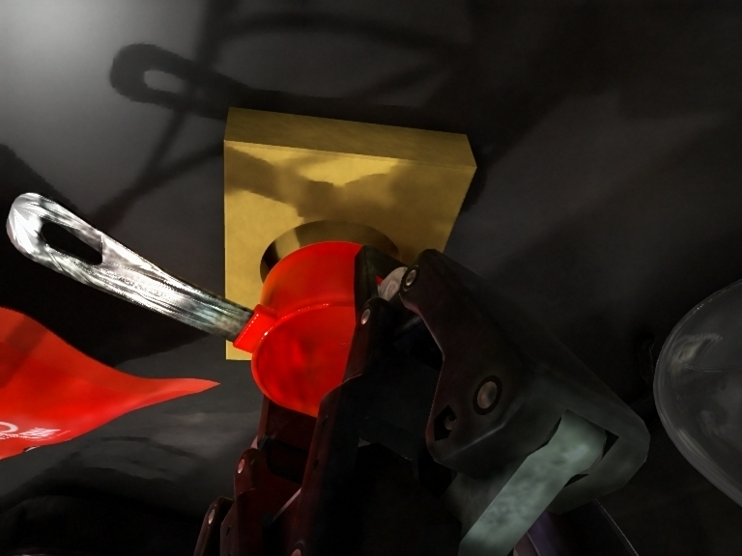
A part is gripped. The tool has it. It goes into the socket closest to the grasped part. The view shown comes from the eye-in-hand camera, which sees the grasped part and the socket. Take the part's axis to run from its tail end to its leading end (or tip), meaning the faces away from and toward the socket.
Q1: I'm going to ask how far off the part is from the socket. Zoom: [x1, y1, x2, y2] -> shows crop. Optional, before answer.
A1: [230, 190, 470, 430]
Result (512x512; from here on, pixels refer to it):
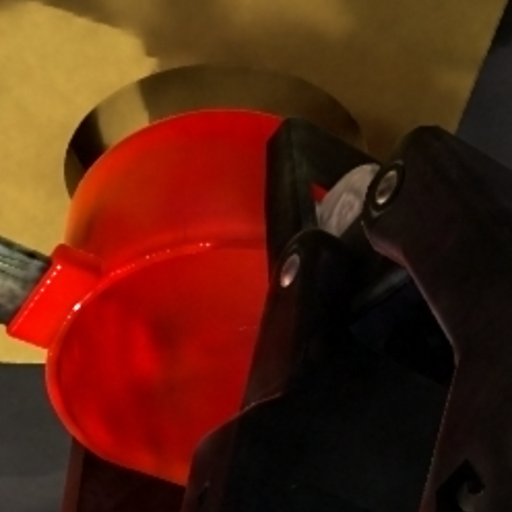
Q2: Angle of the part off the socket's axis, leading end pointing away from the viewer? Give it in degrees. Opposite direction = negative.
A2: 10
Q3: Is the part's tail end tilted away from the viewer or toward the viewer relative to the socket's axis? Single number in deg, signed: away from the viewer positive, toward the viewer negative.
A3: -10
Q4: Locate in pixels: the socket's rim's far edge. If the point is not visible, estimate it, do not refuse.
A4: (222, 267)
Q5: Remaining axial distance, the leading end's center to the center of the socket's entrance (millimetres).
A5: 11.2 mm
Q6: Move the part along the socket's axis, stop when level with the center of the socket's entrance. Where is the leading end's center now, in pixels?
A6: (219, 175)
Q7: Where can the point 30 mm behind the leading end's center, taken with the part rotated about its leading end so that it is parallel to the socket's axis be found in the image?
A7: (228, 378)
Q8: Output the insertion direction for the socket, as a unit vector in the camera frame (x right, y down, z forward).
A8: [-0.08, -0.75, 0.66]
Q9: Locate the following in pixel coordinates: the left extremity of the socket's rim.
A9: (65, 182)
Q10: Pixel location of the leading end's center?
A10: (221, 225)
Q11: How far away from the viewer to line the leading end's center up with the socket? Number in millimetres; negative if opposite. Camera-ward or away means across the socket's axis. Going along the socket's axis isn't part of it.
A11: -0.2
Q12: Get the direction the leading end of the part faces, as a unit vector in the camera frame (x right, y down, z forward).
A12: [-0.09, -0.62, 0.78]
